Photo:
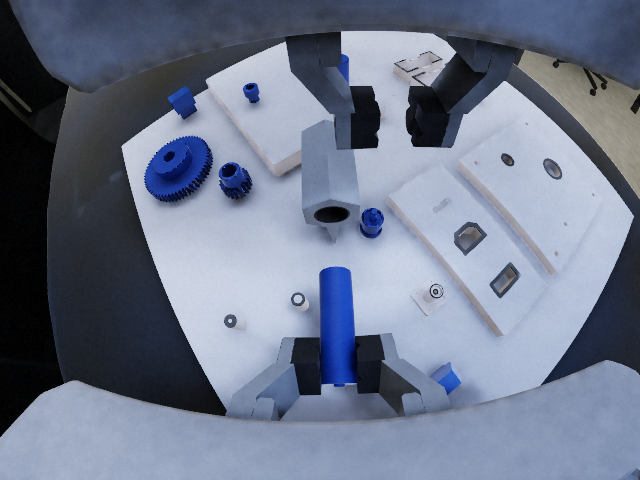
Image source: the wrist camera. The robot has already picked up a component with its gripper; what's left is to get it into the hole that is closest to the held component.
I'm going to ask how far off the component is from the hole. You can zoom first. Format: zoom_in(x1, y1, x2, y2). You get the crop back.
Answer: zoom_in(180, 180, 460, 460)
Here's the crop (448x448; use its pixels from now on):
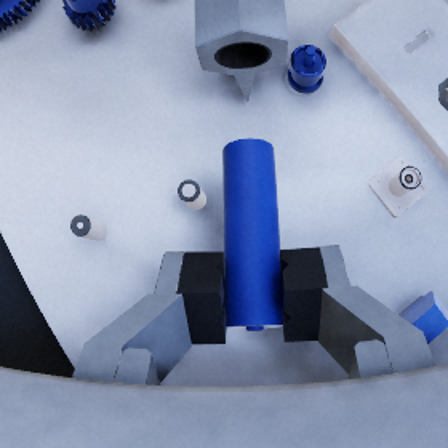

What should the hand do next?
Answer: Swing the component's back end 9.8° away from the camera, pivoting on its leading end. Move the component 2.1 mm away from the camera. Then slide it straight in.
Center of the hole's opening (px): (243, 56)
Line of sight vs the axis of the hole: 62.7°
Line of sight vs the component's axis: 64.4°
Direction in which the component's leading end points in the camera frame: [-0.01, -0.85, 0.53]
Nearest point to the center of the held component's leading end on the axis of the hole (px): (248, 150)
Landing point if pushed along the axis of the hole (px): (242, 53)
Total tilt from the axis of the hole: 9.8°
